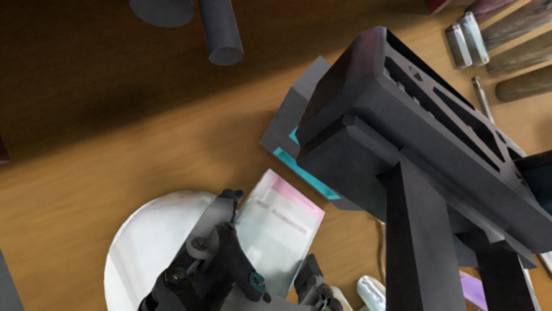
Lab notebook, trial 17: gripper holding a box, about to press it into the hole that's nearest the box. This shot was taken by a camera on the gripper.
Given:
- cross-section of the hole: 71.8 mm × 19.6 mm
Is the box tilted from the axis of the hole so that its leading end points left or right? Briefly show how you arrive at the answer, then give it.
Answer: Leading end at (293, 192)
50 mm back along its center line: (266, 236)
If it were straight, that would be at (264, 235)
The difference has a component of 2.5 px right
At about 1.11 px/mm, that's 2.5 / 1.11 = 2.3 mm
Its rear end leans asin(2.3 / 50) = 3° that way, so its leading end points left
So: Left
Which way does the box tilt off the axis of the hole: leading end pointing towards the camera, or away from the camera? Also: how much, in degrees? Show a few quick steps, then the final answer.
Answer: If it were straight, the box would be seen about 74° from end-on
It's seen about 69° from end-on
Its rear end leans 74 - 69 = 5° towards the camera, so its leading end points away from the camera
So: Away, 5°
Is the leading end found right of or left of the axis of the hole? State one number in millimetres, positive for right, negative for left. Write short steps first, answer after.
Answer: Leading end at (293, 192), hole at (305, 174)
Gap along the axis ≈ 22.7 mm
Pushed straight in, it lands at (305, 175)
Its miss has a component of 0.0 px left
Scale that way ≈ 0.95 px/mm
Offset = 0.0 / 0.95 = 0.0 mm
So: 0.0
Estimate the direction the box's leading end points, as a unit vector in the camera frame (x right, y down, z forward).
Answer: [0.53, -0.71, 0.46]
